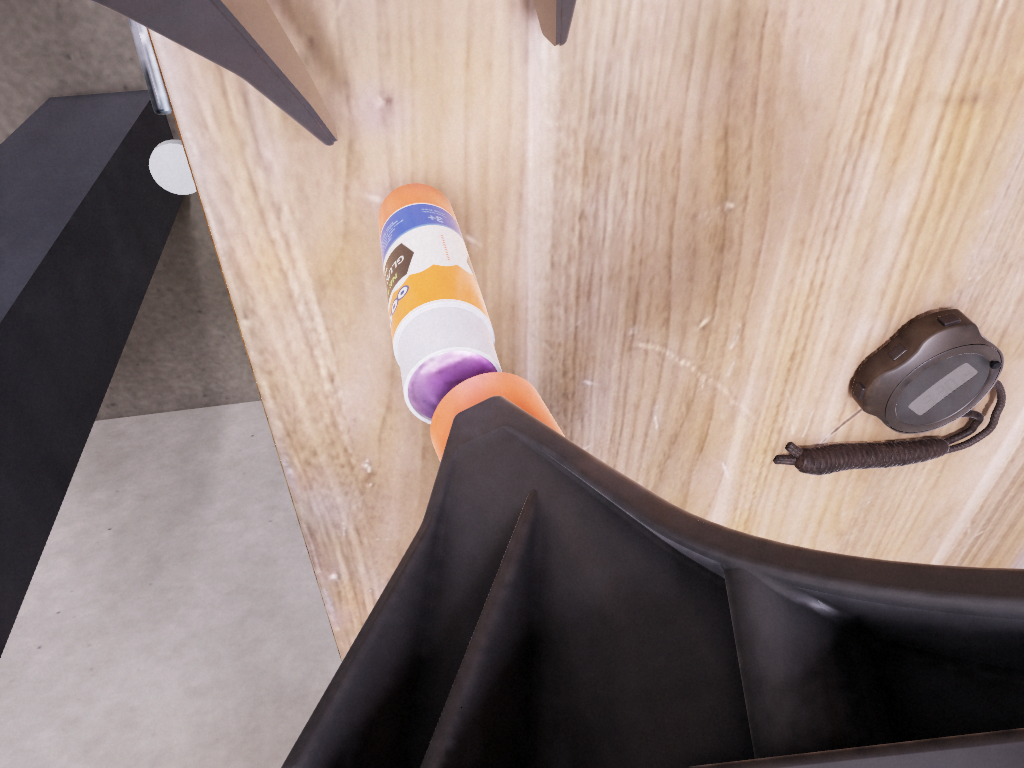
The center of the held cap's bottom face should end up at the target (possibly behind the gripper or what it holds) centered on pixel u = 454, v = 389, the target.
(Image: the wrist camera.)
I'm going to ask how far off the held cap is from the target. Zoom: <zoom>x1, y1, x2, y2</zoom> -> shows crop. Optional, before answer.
<zoom>330, 270, 580, 520</zoom>
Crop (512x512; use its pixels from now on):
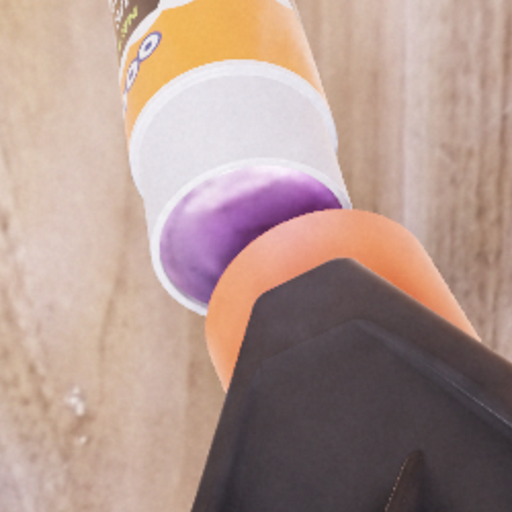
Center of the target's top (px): (255, 244)
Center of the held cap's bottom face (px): (322, 311)
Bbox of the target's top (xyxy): [152, 160, 356, 321]
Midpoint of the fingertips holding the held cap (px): (392, 342)
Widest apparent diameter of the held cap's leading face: 239 px
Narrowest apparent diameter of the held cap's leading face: 186 px
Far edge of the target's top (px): (274, 319)
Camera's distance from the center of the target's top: 16.9 cm
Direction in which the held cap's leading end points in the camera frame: [-0.31, -0.51, 0.80]
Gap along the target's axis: 0.0119 m
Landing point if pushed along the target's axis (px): (305, 247)
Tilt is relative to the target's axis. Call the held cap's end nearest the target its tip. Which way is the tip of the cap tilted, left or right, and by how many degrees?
Left, 7 degrees
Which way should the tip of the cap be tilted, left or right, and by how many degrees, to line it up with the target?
Right, 7 degrees
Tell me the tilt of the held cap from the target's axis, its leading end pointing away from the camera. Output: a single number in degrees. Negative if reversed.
5
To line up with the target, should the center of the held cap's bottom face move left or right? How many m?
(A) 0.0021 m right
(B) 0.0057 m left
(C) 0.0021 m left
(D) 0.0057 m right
B
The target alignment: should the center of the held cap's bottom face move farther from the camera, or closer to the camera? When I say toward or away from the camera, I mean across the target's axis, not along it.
Closer
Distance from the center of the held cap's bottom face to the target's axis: 0.0061 m
